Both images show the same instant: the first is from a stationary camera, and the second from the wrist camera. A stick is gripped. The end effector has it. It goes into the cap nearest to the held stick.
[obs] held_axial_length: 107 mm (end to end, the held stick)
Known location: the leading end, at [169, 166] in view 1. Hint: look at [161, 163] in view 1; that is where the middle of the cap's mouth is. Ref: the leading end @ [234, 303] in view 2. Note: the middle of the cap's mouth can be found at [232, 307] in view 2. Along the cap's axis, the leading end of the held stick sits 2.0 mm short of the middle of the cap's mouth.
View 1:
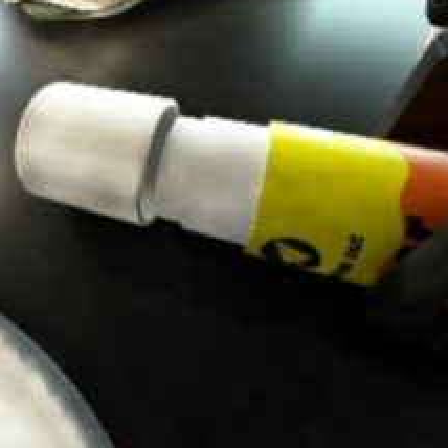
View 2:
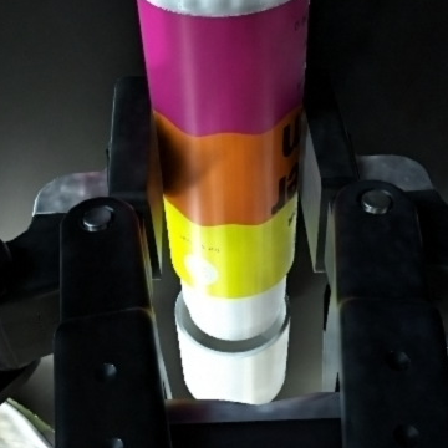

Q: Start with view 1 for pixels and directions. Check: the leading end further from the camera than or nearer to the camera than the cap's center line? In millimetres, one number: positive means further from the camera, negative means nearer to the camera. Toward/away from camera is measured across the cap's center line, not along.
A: 0

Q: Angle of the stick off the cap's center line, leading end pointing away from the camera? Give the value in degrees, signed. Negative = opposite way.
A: -1
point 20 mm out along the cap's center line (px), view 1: [246, 182]
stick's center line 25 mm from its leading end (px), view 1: [278, 190]
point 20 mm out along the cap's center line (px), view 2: [231, 257]
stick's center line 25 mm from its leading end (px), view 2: [231, 237]
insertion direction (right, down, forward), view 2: [0.04, 0.71, 0.70]
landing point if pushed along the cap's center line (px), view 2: [234, 308]
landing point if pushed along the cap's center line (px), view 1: [161, 164]
